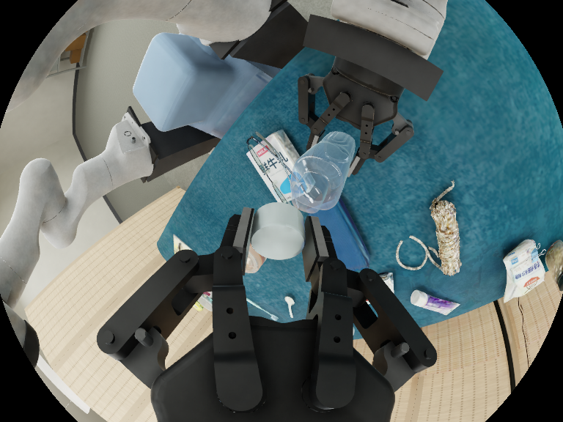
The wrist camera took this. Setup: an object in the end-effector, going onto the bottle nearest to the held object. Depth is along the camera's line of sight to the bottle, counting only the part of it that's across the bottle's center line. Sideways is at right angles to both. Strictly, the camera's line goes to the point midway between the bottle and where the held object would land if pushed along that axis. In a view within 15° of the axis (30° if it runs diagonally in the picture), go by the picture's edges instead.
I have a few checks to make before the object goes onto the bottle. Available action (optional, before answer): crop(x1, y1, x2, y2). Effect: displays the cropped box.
crop(240, 160, 350, 270)
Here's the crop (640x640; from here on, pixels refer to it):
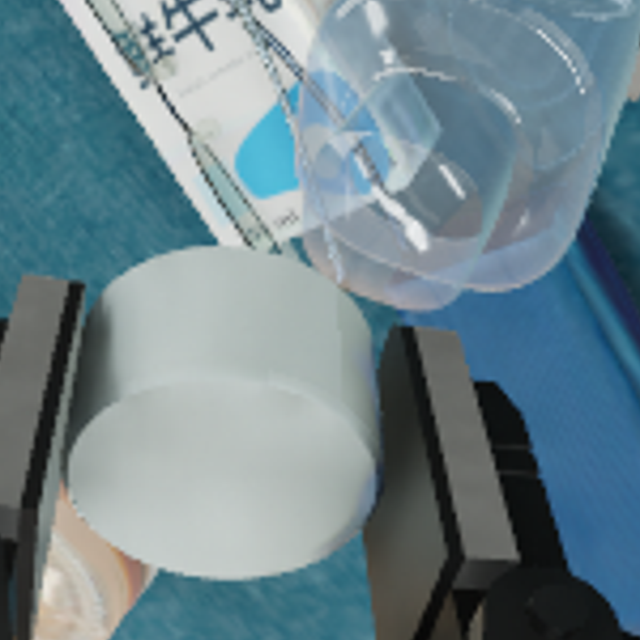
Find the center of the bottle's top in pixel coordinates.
(388, 224)
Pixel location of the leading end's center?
(227, 363)
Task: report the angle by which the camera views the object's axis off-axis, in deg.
45°
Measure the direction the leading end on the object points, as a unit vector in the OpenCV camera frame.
[0.02, -0.67, 0.75]
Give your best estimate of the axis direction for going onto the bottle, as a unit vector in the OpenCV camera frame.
[0.39, -0.49, 0.78]
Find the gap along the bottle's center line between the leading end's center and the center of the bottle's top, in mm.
38.0 mm
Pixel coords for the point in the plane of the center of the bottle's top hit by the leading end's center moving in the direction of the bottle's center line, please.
(338, 216)
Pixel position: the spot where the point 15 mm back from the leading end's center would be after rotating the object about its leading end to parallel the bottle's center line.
(168, 441)
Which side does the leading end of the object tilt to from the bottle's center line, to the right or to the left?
left
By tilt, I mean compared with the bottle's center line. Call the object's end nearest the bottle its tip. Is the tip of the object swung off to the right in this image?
No.
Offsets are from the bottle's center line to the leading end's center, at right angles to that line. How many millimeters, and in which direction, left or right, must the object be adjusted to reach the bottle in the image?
6.2 mm, right
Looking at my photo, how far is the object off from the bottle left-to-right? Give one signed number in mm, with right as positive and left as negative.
-6.2 mm
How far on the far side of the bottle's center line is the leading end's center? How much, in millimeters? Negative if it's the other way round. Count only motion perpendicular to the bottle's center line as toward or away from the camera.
+3.7
